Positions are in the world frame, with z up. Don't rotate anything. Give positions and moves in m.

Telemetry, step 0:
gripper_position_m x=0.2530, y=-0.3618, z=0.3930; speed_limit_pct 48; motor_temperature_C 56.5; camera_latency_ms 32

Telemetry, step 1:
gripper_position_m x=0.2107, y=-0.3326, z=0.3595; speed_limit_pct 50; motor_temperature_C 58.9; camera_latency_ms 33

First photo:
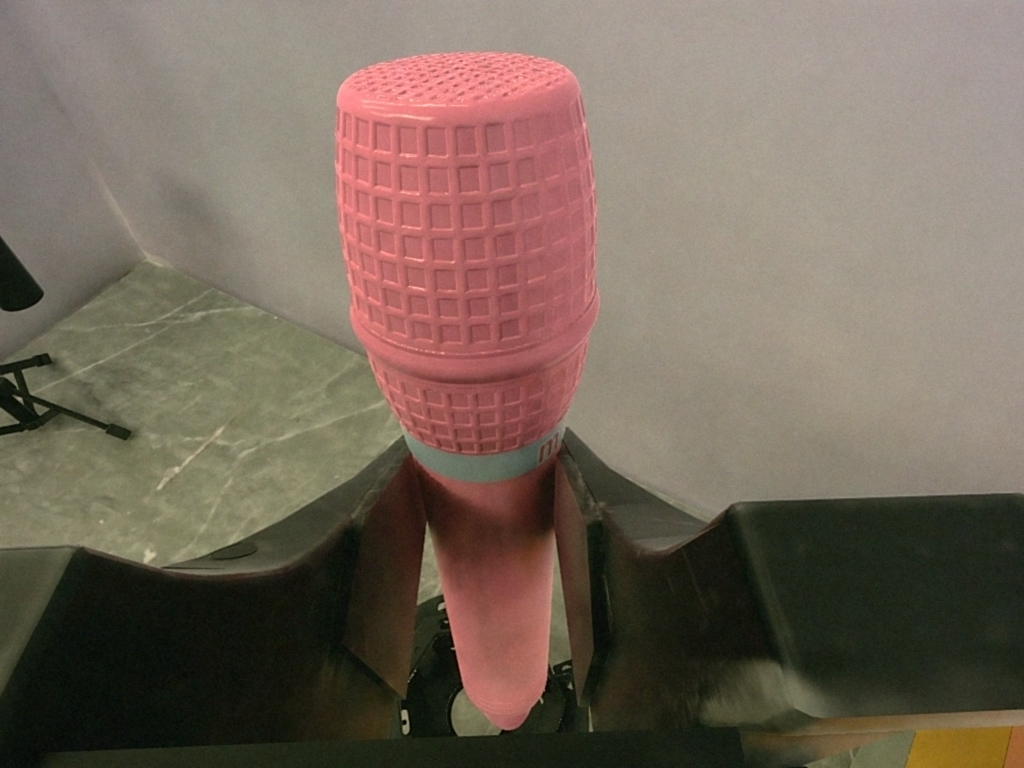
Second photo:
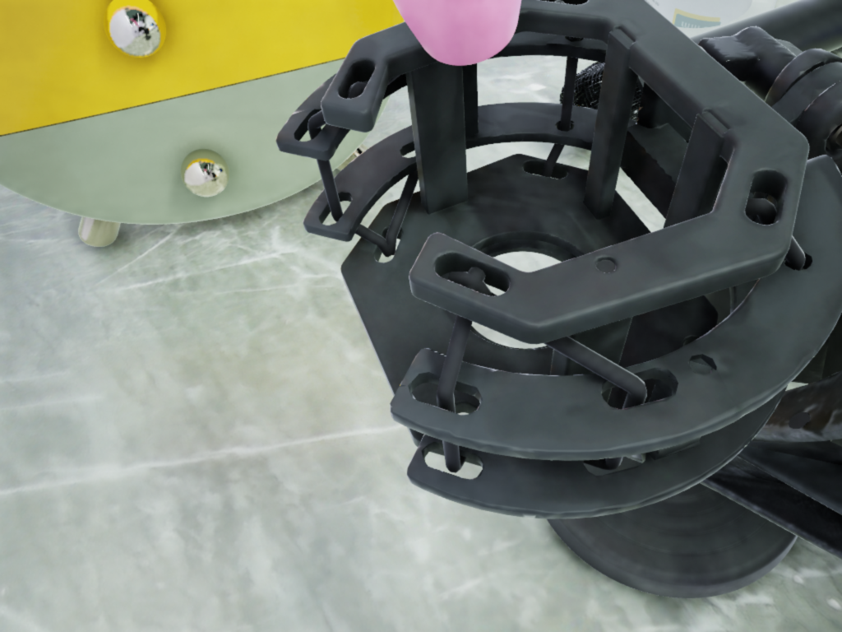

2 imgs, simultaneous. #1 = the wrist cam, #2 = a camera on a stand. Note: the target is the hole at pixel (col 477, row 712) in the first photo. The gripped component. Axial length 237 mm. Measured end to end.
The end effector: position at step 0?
x=0.2530, y=-0.3618, z=0.3930

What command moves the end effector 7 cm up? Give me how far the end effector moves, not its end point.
x=0.0000, y=0.0000, z=0.0700
